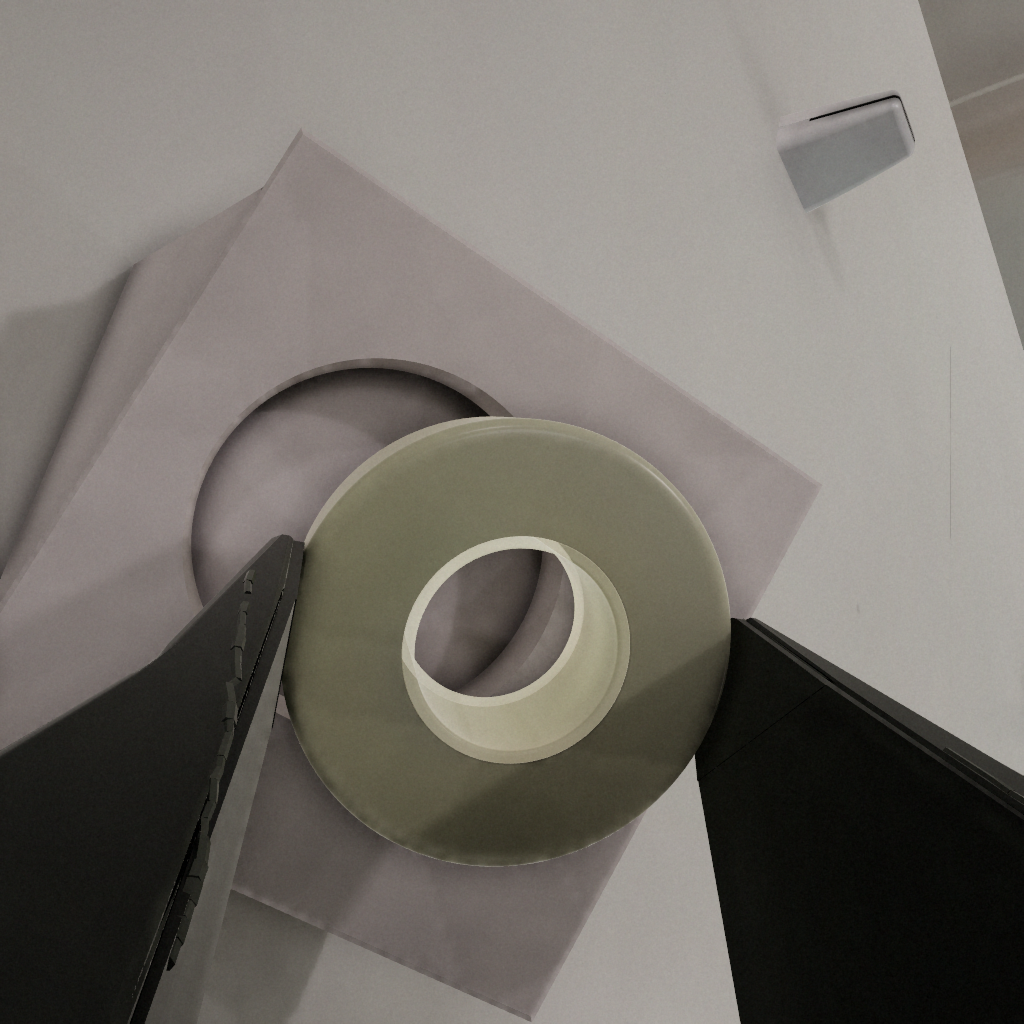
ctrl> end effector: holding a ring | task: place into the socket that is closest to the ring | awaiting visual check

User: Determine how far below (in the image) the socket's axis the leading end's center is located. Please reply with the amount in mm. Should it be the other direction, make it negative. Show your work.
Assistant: Leading end at [489, 611], socket at [384, 549]
Gap along the axis ≈ 14.0 mm
Pushed straight in, it lands at [466, 596]
Its miss has a component of 49.3 px down in the image
Scale that way ≈ 7.34 px/mm
Offset = 49.3 / 7.34 = 6.7 mm
So: +6.7

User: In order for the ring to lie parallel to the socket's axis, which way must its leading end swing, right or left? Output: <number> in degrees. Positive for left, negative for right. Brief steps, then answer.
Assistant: Leading end at [489, 611]
10 mm back along its center line: [504, 632]
If it were straight, that would be at [509, 625]
The difference has a component of 5.2 px left
At about 8.75 px/mm, that's 5.2 / 8.75 = 0.6 mm
Its rear end leans asin(0.6 / 10) = 3° that way, so its leading end points right
So: +3

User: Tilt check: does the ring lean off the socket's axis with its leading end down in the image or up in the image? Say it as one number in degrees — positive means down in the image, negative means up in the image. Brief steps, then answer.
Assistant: Leading end at [489, 611]
10 mm back along its center line: [504, 632]
If it were straight, that would be at [509, 625]
The difference has a component of 6.8 px down in the image
At about 8.96 px/mm, that's 6.8 / 8.96 = 0.8 mm
Its rear end leans asin(0.8 / 10) = 5° that way, so its leading end points up in the image
So: -5
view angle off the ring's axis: 16°
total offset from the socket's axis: 13.1 mm
